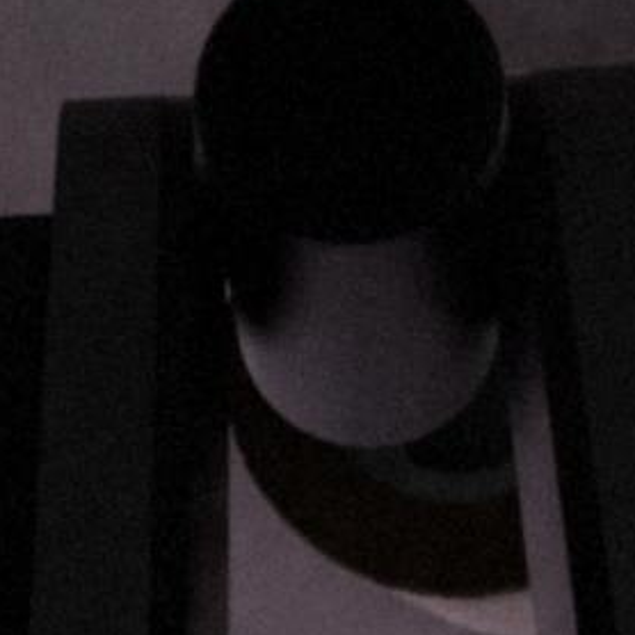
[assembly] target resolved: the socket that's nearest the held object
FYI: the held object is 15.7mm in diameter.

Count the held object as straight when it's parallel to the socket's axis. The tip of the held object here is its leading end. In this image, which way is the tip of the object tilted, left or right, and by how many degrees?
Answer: Left, 9 degrees

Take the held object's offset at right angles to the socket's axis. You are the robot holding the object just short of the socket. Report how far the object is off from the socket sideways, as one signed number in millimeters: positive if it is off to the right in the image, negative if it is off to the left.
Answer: -2 mm

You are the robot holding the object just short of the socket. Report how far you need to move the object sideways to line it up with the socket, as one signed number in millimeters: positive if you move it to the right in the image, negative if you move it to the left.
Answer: +2 mm

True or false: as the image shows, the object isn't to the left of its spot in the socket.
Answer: False

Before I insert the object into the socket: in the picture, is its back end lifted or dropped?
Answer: Lifted

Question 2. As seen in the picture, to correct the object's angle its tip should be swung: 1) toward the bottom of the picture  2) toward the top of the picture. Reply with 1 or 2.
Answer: 2

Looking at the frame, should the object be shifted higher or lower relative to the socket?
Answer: Higher
